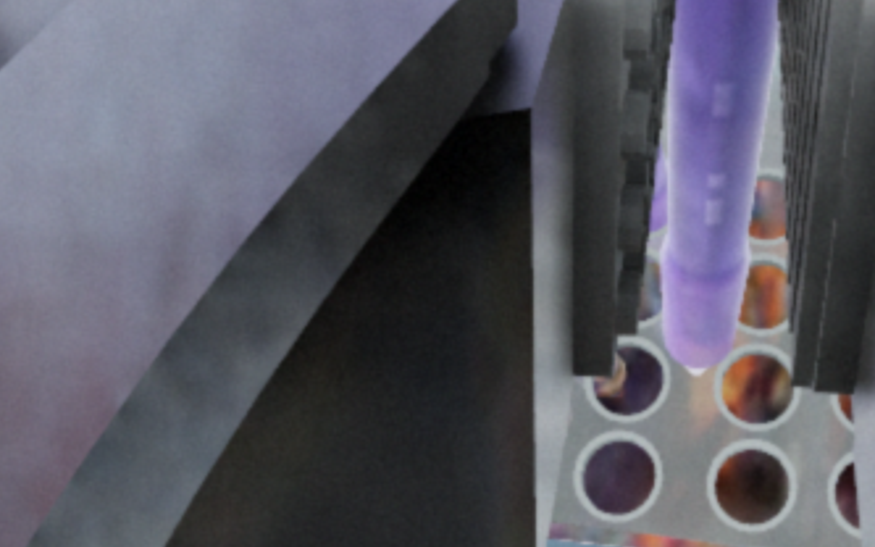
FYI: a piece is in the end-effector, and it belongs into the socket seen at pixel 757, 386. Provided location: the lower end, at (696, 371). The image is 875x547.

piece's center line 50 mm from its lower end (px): (707, 233)
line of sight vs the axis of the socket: 12°
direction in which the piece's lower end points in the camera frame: [-0.02, 0.51, 0.86]
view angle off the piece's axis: 19°
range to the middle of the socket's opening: 20.9 cm
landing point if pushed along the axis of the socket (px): (697, 377)
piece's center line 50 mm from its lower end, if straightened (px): (668, 277)

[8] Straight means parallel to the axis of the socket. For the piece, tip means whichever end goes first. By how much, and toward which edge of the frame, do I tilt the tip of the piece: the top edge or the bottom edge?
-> 6° toward the top edge

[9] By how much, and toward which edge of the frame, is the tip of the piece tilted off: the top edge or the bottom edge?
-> 6° toward the bottom edge

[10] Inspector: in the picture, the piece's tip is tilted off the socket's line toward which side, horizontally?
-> Left

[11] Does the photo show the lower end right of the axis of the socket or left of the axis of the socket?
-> left

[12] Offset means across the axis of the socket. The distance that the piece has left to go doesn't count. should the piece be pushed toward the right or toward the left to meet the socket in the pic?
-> toward the right

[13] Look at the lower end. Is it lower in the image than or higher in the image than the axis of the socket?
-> higher

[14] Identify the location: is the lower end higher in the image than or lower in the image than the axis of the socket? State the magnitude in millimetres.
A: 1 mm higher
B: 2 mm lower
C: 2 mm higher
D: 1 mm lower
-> C
